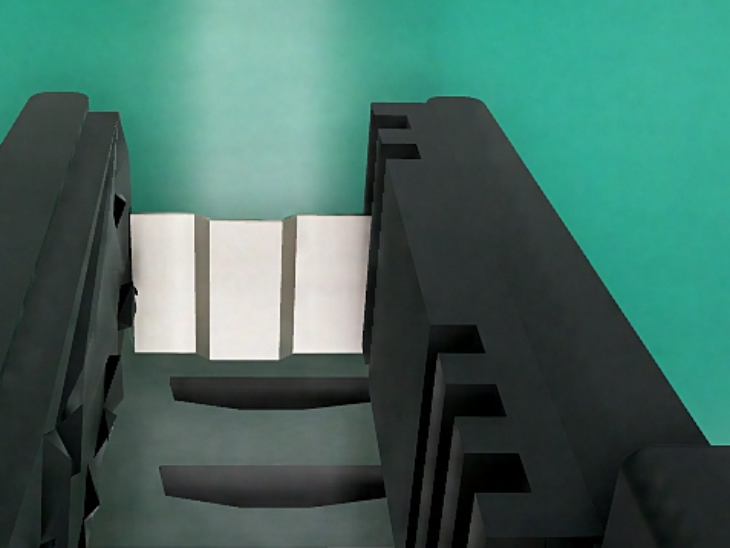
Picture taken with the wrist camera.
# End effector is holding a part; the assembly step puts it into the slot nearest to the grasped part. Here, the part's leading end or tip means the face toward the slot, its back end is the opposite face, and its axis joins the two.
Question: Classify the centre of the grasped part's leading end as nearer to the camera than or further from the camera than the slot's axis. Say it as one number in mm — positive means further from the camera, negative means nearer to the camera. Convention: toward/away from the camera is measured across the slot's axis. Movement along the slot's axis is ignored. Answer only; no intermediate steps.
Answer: -0.5

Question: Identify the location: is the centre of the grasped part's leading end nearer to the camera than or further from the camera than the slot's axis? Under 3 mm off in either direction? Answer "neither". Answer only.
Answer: neither

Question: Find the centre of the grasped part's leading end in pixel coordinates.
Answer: [255, 348]

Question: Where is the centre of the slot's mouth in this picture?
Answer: [286, 485]

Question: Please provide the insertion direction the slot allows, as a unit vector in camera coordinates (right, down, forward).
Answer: [-0.02, 0.92, 0.40]

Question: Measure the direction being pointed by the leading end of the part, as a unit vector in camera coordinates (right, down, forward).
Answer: [-0.02, 0.92, 0.38]

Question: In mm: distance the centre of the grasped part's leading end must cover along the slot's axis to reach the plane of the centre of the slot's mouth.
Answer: 12.0 mm

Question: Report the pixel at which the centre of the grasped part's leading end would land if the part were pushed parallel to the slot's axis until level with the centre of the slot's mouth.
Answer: [253, 489]

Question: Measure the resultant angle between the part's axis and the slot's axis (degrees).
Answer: 1°
